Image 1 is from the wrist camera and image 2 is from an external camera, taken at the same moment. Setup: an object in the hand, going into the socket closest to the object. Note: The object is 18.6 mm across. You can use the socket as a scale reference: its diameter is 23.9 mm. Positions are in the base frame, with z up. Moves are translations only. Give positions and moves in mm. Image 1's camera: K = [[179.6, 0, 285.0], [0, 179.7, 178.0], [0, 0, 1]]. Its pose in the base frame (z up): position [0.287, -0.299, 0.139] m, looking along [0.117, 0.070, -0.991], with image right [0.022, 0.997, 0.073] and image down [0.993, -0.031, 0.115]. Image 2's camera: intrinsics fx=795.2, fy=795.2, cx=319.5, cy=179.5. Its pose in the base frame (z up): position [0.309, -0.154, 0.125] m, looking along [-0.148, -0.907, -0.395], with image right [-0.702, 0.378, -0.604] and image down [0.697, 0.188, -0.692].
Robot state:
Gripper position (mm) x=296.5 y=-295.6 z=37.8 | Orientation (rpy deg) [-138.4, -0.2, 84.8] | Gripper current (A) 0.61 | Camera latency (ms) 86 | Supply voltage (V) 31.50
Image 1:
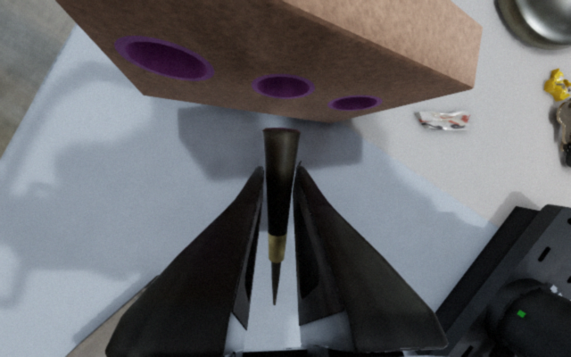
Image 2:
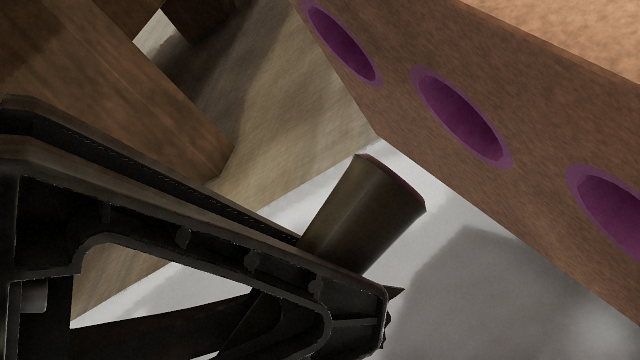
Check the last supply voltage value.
31.50 V
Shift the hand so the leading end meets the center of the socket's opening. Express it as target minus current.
x=-17.6 y=1.0 z=-0.6
